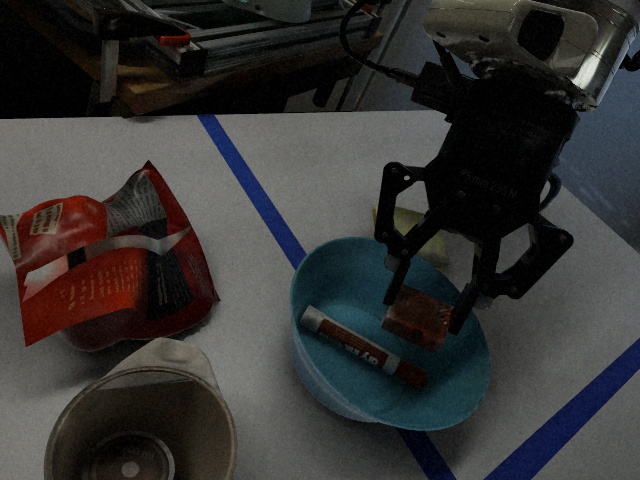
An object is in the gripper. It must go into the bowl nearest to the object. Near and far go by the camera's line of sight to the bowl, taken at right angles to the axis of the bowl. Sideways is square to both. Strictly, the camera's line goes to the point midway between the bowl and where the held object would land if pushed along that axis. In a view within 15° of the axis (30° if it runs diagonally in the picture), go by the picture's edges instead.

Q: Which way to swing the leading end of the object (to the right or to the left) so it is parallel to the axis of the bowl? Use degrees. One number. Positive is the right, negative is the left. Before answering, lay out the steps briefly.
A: Leading end at (414,323)
10 mm back along its center line: (419,315)
If it were straight, that would be at (420,316)
The difference has a component of 1.4 px to the left
At about 1.33 px/mm, that's 1.4 / 1.33 = 1.1 mm
Its rear end leans asin(1.1 / 10) = 6° that way, so its leading end points to the right
=> -6
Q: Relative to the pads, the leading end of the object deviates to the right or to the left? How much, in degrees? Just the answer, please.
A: left, 2°
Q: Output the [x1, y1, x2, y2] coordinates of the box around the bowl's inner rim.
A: [293, 238, 486, 426]
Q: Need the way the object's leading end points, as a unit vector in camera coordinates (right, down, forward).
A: [-0.29, 0.73, 0.62]
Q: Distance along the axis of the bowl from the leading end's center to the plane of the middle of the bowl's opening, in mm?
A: 6.3 mm
